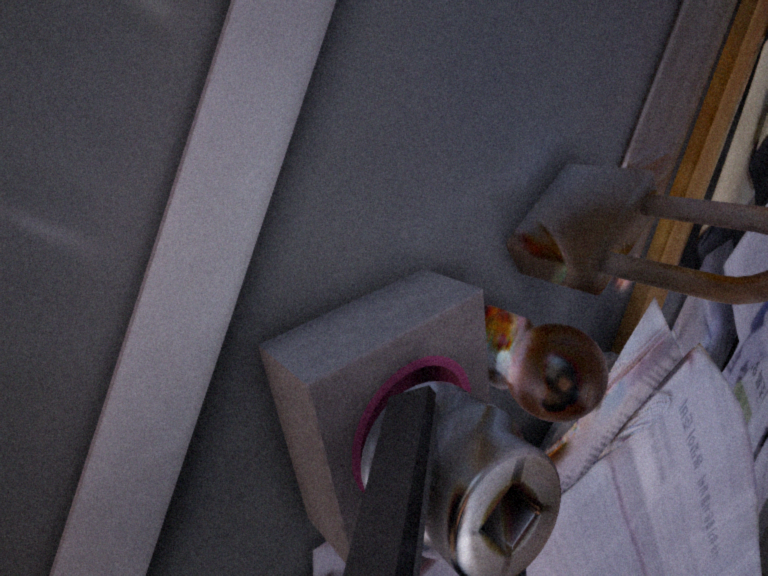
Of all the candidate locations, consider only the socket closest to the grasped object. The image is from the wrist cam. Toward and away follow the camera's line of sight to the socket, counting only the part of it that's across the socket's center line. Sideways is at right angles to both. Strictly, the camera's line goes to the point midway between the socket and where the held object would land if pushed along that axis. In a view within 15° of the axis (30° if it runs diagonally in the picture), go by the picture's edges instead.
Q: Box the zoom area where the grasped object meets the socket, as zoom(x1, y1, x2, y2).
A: zoom(220, 266, 530, 576)
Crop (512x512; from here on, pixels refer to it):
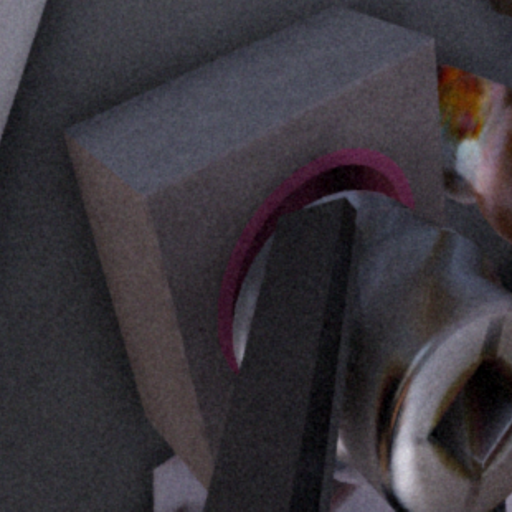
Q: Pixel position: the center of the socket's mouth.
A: (325, 270)
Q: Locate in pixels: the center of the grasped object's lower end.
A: (335, 301)
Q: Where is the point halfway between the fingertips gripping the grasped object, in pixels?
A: (396, 311)
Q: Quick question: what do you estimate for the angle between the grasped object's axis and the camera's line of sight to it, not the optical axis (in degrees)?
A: 43
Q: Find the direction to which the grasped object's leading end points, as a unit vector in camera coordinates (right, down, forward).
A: [-0.48, -0.16, 0.86]
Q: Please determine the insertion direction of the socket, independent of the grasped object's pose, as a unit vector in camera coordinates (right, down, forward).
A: [-0.61, -0.26, 0.75]
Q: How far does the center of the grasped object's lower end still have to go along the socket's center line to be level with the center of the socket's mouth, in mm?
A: 9.8 mm
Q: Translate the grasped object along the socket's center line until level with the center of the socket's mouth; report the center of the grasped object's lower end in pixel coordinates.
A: (301, 275)
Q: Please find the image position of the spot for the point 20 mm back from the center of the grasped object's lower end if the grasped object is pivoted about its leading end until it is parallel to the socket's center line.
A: (416, 362)
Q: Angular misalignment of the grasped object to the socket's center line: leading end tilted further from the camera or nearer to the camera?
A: further
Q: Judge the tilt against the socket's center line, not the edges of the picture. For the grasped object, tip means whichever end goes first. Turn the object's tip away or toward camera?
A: toward
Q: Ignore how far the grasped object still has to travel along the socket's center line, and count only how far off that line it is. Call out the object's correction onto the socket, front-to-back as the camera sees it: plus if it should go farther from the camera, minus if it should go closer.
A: +5.1 mm
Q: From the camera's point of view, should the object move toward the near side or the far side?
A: Toward the far side.
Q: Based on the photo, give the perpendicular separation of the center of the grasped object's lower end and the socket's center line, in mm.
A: 6.2
